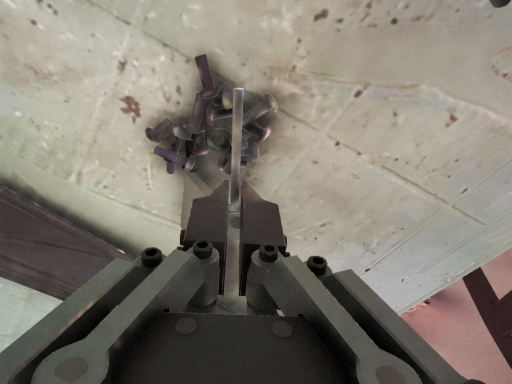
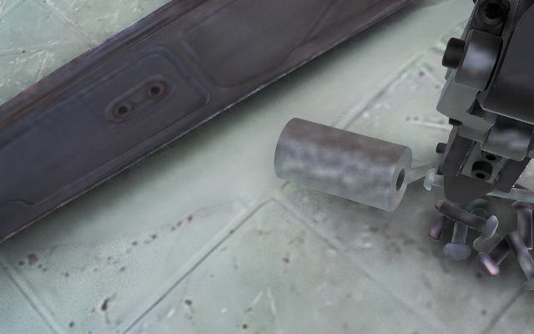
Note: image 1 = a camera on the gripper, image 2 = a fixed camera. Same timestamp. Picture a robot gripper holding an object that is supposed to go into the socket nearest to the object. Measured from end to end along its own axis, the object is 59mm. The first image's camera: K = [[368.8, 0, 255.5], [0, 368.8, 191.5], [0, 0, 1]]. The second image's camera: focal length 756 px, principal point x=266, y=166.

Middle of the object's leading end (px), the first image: x=233, y=211
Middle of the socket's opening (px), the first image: x=237, y=222
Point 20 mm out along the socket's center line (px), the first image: x=244, y=190
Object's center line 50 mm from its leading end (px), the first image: x=237, y=111
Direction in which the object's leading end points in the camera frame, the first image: [-0.06, 0.78, 0.63]
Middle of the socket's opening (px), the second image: x=400, y=179
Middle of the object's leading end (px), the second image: x=423, y=178
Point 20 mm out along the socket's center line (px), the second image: x=459, y=196
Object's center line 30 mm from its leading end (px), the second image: x=518, y=194
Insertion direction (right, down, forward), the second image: [-0.88, -0.26, 0.41]
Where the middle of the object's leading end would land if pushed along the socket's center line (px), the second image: x=403, y=172
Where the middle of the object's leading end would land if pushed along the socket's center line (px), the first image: x=231, y=222
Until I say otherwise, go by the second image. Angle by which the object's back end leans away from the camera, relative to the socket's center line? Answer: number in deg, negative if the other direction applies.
5
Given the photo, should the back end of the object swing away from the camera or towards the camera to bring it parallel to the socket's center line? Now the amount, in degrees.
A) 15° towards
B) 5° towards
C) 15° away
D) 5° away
B
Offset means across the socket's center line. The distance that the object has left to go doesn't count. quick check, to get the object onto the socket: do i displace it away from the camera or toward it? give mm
toward the camera, 1.2 mm
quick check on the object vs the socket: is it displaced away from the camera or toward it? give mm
away from the camera, 1.2 mm
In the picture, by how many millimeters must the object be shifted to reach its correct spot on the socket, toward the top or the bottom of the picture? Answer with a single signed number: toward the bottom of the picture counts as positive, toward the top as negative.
+2.5 mm
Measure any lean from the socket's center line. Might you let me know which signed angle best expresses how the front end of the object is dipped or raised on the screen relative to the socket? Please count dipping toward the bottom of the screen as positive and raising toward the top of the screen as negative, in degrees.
+6°
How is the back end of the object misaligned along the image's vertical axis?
Tilted up
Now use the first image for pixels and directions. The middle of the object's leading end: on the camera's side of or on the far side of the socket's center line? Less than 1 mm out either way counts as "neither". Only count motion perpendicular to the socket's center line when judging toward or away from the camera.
neither
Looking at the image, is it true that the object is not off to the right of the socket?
Yes
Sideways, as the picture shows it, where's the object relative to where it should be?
Too far left
